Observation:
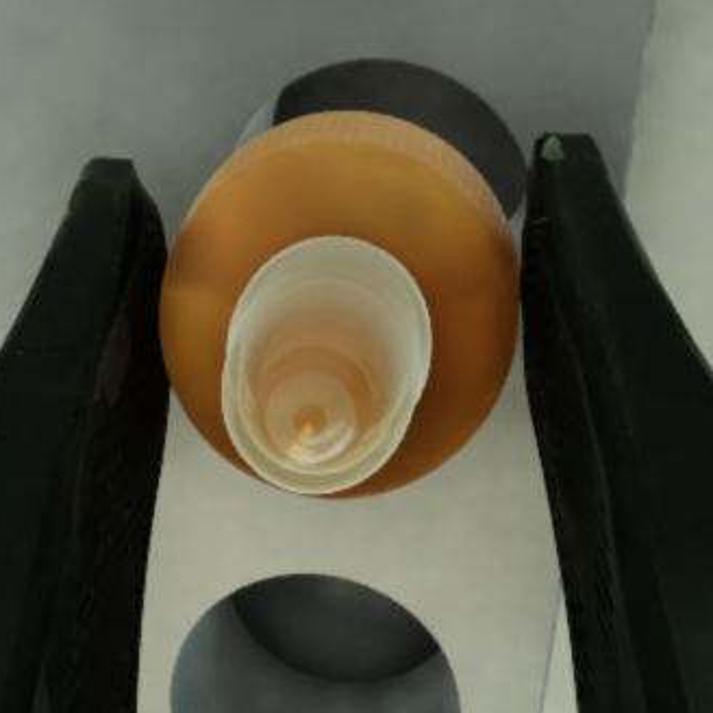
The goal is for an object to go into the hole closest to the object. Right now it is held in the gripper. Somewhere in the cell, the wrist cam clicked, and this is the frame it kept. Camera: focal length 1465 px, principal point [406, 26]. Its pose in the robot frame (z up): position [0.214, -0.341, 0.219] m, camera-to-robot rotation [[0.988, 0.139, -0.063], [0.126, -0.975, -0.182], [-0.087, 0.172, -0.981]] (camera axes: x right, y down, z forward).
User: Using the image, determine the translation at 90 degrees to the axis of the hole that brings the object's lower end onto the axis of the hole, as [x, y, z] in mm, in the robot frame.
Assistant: [0.9, 1.8, 0.0]
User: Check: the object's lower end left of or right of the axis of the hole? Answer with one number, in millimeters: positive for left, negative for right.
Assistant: 1
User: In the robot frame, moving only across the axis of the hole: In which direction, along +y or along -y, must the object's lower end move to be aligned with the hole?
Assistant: +y
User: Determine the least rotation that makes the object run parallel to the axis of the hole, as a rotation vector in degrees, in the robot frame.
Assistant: [12, -2, 0]
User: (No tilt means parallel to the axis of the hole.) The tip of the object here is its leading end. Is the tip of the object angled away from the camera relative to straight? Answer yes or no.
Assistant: yes
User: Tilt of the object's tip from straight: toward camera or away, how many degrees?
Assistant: Away, 12.6°
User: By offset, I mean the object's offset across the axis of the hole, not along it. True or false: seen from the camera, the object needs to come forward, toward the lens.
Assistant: True
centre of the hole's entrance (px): [377, 212]
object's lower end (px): [347, 281]
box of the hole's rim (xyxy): [224, 59, 534, 360]
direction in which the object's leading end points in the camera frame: [0.02, 0.04, 1.00]
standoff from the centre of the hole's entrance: 17 mm
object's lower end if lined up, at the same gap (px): [358, 265]
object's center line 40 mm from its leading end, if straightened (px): [273, 481]
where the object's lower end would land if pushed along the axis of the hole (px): [367, 227]
